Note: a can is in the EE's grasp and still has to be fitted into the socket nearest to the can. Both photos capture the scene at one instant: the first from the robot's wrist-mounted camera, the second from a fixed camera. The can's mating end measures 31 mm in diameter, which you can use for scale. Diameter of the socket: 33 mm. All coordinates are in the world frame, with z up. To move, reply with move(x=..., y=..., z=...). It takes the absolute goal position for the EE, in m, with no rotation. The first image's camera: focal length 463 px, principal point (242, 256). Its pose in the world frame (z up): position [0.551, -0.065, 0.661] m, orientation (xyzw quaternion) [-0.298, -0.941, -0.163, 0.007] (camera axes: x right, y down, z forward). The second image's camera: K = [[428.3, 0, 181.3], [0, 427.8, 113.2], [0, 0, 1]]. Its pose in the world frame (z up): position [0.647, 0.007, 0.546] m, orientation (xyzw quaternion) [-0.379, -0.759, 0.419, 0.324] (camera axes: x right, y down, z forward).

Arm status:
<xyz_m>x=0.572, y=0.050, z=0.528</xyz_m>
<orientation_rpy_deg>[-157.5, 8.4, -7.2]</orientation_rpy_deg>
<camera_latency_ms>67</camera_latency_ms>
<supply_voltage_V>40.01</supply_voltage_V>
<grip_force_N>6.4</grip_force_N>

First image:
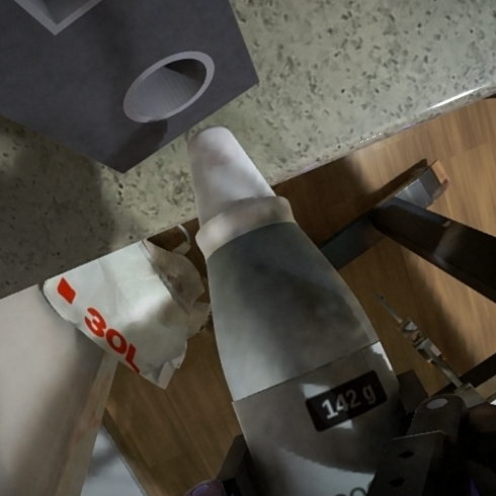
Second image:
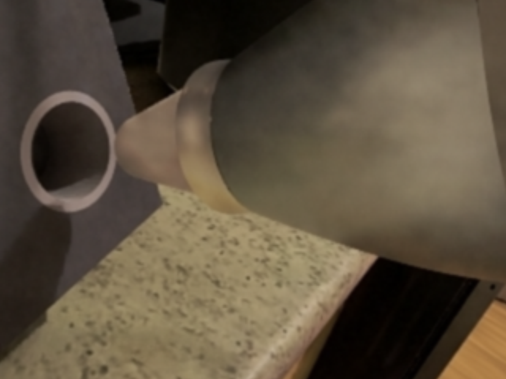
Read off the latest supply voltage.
40.01 V
